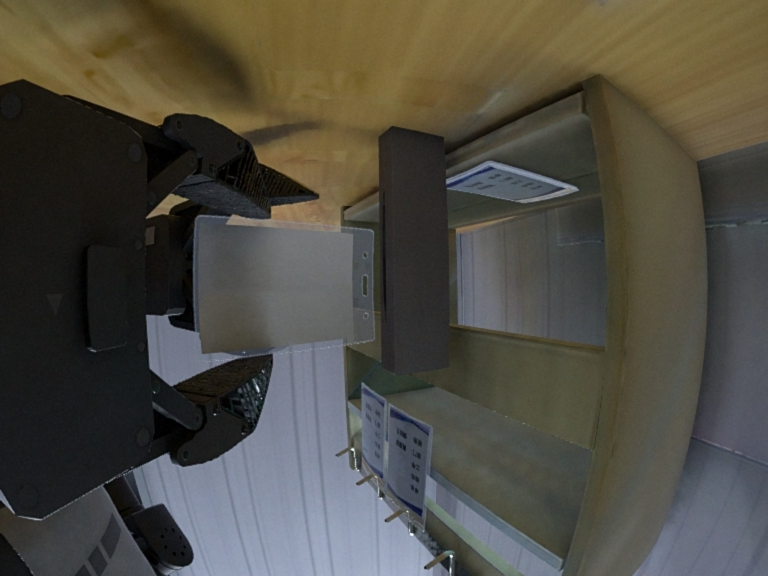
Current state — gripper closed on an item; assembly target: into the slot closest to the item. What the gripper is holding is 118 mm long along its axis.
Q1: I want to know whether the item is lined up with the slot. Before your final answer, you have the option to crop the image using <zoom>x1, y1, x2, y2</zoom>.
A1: <zoom>130, 100, 460, 430</zoom>
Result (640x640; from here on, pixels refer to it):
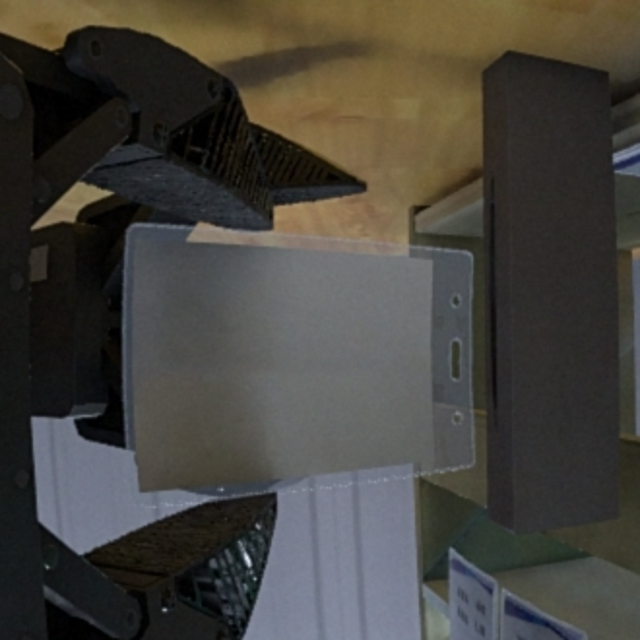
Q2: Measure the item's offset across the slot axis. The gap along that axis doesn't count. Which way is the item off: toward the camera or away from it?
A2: Toward the camera, 2 mm.
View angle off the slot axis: 64.3°
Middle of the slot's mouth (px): (492, 303)
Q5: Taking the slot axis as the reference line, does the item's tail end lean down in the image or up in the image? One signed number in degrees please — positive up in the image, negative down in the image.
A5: 0.8
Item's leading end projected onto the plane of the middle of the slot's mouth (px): (495, 359)
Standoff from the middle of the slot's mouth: 9 mm
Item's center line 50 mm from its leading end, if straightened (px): (330, 362)
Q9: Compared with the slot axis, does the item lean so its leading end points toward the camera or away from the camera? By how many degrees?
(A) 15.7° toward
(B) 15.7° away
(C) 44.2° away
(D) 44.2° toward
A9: B
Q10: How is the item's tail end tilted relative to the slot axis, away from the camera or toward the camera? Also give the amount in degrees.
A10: Toward, 15.7°
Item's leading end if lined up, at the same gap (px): (470, 302)
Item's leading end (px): (472, 359)
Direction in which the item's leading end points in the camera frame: [0.75, -0.02, 0.66]
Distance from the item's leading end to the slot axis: 20 mm
